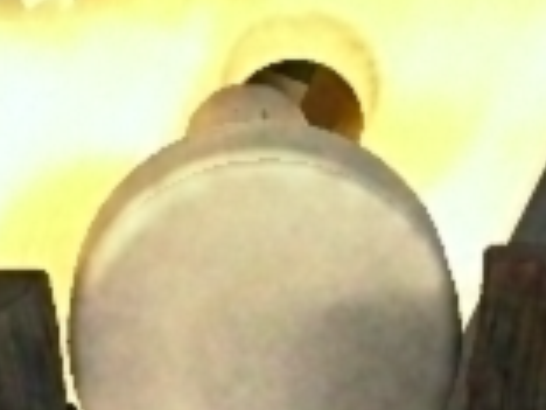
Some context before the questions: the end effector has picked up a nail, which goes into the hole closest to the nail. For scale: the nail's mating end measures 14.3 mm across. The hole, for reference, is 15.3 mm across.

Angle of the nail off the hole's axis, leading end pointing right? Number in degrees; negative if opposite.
-1
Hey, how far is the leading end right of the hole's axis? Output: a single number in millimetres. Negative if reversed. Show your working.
Leading end at (247, 143), hole at (294, 123)
Gap along the axis ≈ 3.3 mm
Pushed straight in, it lands at (246, 131)
Its miss has a component of 48.7 px left
Scale that way ≈ 8.94 px/mm
Offset = 48.7 / 8.94 = 5.4 mm
So: -5.4
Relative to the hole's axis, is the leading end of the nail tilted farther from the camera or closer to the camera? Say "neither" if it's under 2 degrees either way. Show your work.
Leading end at (247, 143)
50 mm back along its center line: (263, 324)
If it were straight, that would be at (262, 380)
The difference has a component of 53.7 px closer to the camera
At about 10.65 px/mm, that's 53.7 / 10.65 = 5.0 mm
Its rear end leans asin(5.0 / 50) = 6° that way, so its leading end points farther from the camera
So: farther
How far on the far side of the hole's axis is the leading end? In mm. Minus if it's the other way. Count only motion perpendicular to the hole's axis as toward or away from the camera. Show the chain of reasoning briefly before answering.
Leading end at (247, 143), hole at (294, 123)
Gap along the axis ≈ 3.3 mm
Pushed straight in, it lands at (246, 131)
Its miss has a component of 3.0 px farther from the camera
Scale that way ≈ 8.29 px/mm
Offset = 3.0 / 8.29 = 0.4 mm
So: 0.4
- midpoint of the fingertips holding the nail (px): (264, 330)
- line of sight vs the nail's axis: 18 degrees
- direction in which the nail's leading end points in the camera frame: [-0.04, -0.19, 0.98]
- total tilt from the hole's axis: 6 degrees
